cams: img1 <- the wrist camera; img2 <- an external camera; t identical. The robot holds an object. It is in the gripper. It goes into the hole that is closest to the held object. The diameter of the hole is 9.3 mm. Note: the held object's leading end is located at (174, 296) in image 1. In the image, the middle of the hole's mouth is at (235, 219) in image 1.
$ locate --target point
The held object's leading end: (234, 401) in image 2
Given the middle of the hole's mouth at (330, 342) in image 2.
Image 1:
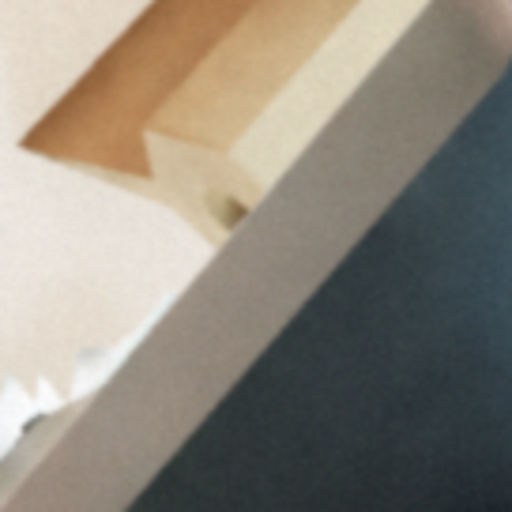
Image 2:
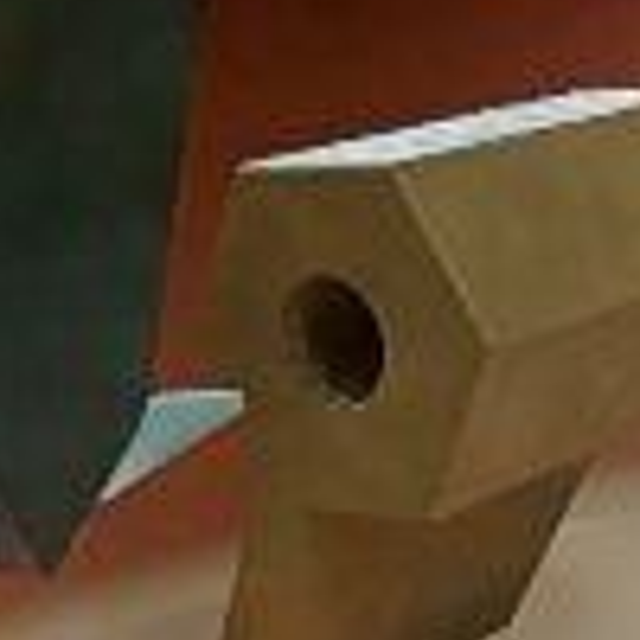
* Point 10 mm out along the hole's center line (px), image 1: (176, 288)
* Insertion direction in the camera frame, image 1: [0.62, -0.67, 0.41]
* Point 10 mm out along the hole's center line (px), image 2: (226, 376)
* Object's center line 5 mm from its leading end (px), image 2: (187, 417)
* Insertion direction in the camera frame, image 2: [0.61, -0.20, 0.76]
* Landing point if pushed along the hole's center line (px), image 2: (340, 366)
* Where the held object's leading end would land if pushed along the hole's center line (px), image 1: (235, 225)
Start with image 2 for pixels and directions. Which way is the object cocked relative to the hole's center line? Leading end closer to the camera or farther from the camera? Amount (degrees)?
10° farther
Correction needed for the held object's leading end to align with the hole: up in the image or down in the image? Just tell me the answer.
Up
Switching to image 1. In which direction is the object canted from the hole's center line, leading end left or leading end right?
Left
